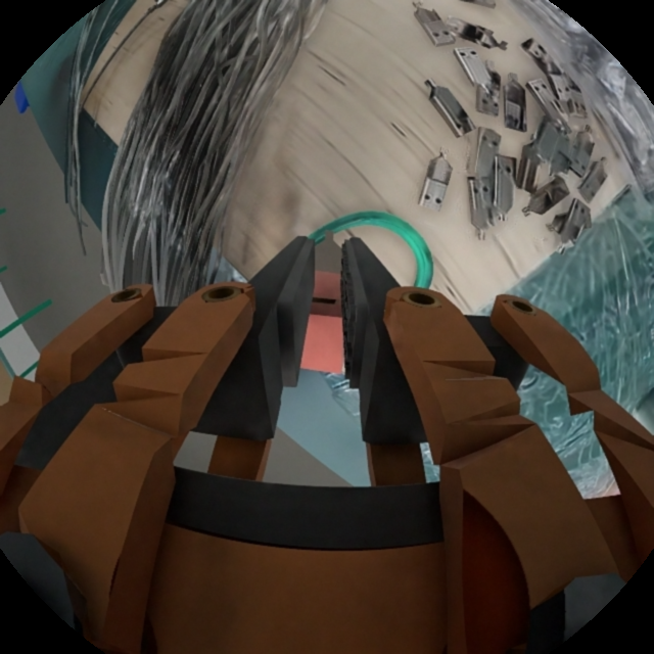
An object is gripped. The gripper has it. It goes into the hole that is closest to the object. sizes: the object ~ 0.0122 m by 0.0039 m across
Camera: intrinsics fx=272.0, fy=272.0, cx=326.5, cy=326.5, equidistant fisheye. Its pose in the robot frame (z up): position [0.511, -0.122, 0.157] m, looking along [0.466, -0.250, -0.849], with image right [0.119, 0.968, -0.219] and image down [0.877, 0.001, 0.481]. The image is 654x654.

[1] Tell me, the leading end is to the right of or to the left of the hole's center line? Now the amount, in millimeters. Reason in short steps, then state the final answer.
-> Leading end at (327, 274), hole at (320, 300)
Gap along the axis ≈ 11.5 mm
Pushed straight in, it lands at (327, 300)
Its miss has a component of 7.1 px to the right
Scale that way ≈ 2.35 px/mm
Offset = 7.1 / 2.35 = 3.0 mm
Answer: 3.0 mm right

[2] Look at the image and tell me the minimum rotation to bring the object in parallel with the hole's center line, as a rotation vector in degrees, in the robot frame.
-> [-2, -15, 4]

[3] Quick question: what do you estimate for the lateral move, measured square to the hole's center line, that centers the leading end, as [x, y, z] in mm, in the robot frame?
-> [-0.4, -2.9, 0.9]

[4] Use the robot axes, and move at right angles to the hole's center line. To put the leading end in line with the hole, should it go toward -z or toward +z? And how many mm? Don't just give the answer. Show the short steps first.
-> Move to the right ≈ -3.0 mm, along [0.13, 0.97, -0.23]
Move away from the viewer ≈ -0.2 mm, along [-0.03, -0.23, -0.97]
z: -3.0 × -0.23 + -0.2 × -0.97 = 0.9 mm
Answer: 0.9 mm +z

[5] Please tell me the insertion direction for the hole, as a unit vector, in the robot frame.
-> [0.99, -0.13, 0.00]

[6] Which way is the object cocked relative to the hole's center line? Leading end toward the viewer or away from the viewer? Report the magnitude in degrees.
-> 16° away

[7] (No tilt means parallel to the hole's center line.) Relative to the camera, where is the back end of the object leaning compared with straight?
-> Toward the camera

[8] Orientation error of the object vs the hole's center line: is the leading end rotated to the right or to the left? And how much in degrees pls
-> 0°

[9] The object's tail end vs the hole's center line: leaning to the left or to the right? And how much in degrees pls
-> 0°

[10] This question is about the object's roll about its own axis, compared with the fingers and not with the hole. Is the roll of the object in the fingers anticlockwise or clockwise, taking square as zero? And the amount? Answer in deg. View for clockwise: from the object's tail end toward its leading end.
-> 11° clockwise

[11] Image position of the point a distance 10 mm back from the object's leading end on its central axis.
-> (328, 253)

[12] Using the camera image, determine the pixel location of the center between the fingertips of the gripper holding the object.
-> (327, 264)

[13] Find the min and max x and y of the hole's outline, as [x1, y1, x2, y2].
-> [304, 296, 336, 304]

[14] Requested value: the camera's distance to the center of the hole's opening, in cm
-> 11.6 cm

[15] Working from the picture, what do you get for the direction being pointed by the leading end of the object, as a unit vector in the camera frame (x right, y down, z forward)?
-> [-0.02, 0.70, 0.71]

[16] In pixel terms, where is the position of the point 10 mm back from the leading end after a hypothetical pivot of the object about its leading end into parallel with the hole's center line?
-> (327, 250)
